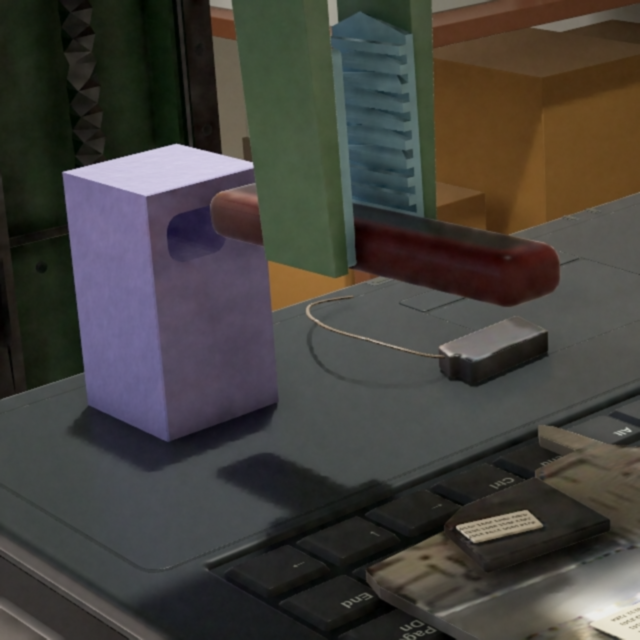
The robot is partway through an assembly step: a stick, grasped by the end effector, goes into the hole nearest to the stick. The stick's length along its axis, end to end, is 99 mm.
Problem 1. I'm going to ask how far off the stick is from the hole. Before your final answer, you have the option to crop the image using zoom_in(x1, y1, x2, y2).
zoom_in(80, 50, 400, 370)
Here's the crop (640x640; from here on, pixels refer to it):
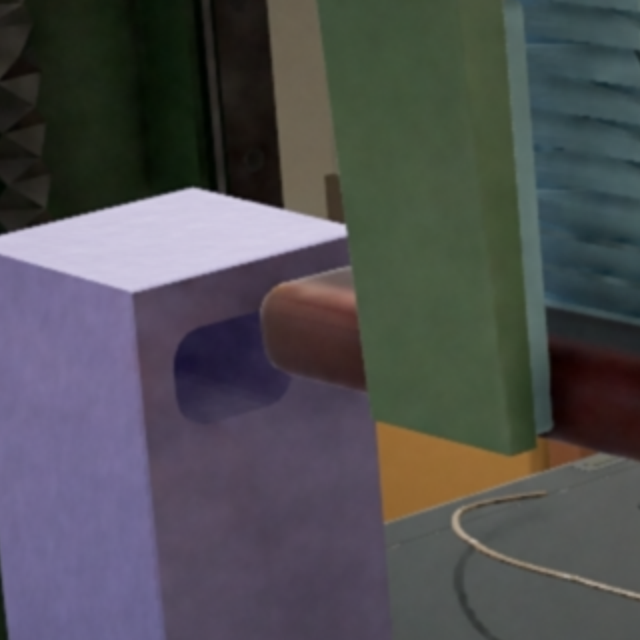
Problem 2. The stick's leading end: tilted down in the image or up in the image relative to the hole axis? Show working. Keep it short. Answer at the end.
Leading end at [303, 316]
50 mm back along its center line: [585, 380]
If it were straight, that would be at [587, 395]
The difference has a component of 13.1 px up in the image
At about 9.43 px/mm, that's 13.1 / 9.43 = 1.4 mm
Its rear end leans asin(1.4 / 50) = 2° that way, so its leading end points down in the image
Answer: down
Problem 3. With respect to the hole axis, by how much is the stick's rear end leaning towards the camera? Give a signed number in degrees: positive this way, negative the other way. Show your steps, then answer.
If it were straight, the stick would be seen about 39° from end-on
It's seen about 38° from end-on
Its rear end leans 39 - 38 = 1° towards the camera, so its leading end points away from the camera
Answer: 1
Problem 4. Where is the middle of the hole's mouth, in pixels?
[233, 367]
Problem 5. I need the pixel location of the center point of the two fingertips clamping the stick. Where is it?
[542, 397]
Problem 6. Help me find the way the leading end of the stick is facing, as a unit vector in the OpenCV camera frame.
[-0.63, -0.18, 0.75]
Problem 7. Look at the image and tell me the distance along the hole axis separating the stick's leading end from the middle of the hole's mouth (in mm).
10.5
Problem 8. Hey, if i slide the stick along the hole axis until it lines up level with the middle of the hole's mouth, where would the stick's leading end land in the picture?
[249, 301]
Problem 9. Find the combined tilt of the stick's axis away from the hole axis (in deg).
2
